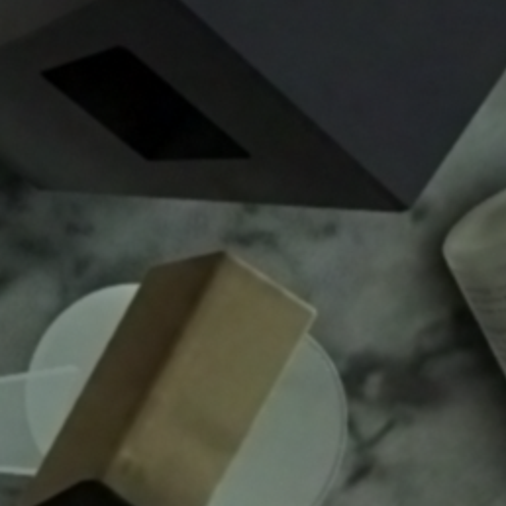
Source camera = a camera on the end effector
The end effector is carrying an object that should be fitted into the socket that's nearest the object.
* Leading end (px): (229, 285)
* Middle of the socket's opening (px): (136, 111)
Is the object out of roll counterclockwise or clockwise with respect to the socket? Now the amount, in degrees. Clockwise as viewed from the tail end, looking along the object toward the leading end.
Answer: Counterclockwise, 8 deg
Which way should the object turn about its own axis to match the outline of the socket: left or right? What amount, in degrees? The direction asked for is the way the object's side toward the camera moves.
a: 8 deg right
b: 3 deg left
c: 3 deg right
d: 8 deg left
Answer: a
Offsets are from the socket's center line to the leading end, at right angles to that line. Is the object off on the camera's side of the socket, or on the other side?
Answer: the other side
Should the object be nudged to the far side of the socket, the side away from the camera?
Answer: No
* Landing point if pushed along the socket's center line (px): (262, 235)
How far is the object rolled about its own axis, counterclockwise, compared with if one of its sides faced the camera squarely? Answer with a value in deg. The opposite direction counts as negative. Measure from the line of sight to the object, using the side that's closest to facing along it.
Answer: -20
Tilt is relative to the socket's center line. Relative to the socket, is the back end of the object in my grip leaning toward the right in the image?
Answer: Yes
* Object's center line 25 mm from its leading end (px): (132, 458)
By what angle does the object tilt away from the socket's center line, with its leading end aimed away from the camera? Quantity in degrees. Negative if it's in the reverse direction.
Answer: 5
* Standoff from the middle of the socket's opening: 7 mm
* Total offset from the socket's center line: 25 mm
